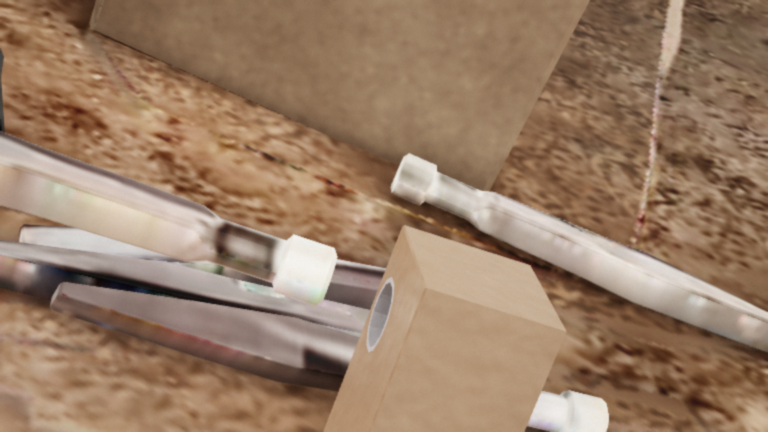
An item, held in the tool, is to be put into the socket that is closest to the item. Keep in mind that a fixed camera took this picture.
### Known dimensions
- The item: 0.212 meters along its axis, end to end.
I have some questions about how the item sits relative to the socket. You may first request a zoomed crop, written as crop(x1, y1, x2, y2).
crop(90, 90, 420, 420)
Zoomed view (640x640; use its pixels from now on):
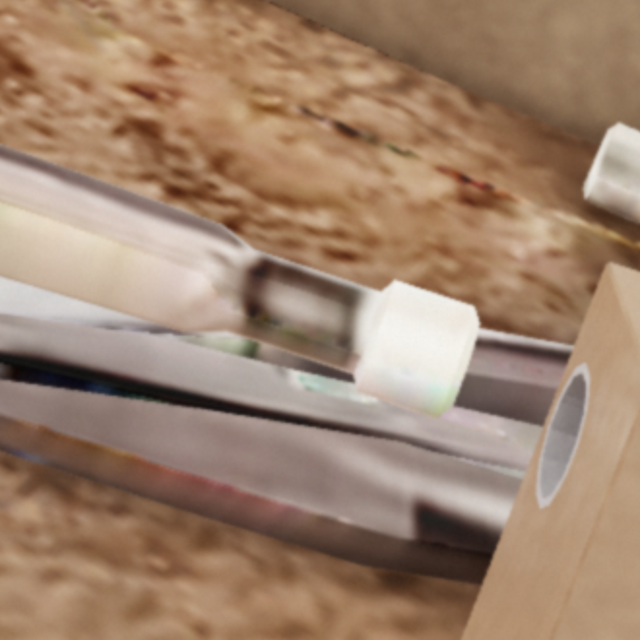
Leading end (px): x=465, y=366
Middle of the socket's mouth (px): x=562, y=435
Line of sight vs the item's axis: 87°
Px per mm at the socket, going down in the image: 5.8
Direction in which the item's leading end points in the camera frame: [0.95, 0.32, 0.07]
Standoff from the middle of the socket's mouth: 20 mm
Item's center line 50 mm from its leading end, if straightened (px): x=183, y=279
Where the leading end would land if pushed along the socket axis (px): x=575, y=399
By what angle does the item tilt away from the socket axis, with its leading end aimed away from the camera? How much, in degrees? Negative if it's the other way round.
-8
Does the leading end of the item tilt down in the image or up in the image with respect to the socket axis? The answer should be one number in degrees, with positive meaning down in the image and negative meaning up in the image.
1
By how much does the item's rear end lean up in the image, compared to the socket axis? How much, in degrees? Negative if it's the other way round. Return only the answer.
1
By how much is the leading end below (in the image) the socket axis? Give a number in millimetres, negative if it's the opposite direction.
-6
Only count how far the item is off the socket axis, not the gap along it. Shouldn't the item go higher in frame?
No
